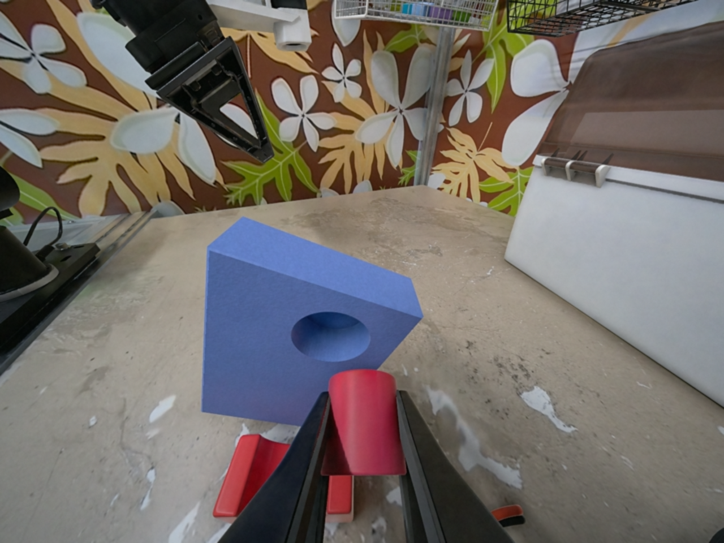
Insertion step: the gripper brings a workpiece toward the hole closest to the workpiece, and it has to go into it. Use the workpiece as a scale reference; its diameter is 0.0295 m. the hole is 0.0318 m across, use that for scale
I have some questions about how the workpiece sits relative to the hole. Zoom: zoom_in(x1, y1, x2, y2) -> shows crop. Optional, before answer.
zoom_in(210, 300, 450, 540)
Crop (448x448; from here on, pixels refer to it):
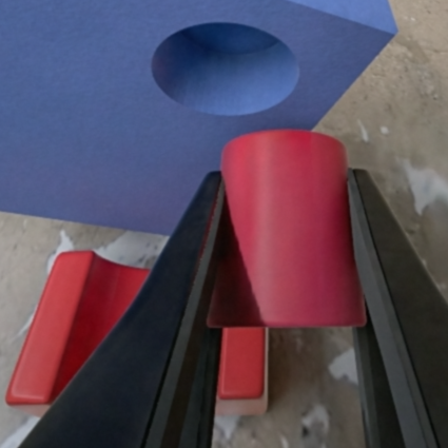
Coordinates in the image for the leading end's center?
[284, 150]
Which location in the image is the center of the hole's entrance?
[226, 73]
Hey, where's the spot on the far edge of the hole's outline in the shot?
[227, 115]
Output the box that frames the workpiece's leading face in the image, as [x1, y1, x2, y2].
[222, 128, 347, 168]
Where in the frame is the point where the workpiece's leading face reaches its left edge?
[222, 149]
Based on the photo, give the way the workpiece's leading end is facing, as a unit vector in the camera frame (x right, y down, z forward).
[-0.01, -0.72, 0.69]
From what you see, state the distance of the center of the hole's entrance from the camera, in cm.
9.2 cm
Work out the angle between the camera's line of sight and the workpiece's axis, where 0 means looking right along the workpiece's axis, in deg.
73 deg
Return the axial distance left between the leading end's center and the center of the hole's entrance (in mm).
5.6 mm
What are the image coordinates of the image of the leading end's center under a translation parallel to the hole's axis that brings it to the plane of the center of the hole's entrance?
[284, 128]
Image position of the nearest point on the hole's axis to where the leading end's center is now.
[223, 96]
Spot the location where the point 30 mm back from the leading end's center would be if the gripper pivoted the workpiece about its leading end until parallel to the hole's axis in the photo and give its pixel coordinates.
[288, 320]
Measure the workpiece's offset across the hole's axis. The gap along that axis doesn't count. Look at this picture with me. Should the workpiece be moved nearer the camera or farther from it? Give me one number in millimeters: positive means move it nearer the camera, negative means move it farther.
+20.9 mm
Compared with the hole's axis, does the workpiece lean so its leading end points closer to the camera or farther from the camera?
closer
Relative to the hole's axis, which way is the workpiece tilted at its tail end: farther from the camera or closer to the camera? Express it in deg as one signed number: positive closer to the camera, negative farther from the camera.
-11
